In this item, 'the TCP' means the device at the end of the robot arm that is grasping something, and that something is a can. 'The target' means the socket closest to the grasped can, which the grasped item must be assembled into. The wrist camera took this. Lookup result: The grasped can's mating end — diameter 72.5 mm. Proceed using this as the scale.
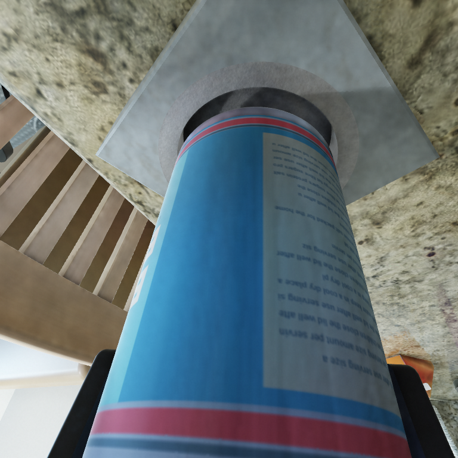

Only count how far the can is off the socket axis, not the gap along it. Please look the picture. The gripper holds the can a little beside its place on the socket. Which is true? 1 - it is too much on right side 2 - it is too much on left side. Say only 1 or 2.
2

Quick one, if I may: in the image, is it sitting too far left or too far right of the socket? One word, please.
left

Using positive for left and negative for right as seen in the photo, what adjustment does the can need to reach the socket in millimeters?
-1.0 mm

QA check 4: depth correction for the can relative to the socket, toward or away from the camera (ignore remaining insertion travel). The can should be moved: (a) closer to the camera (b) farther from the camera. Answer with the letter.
a

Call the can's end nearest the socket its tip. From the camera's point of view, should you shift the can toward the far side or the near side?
The near side
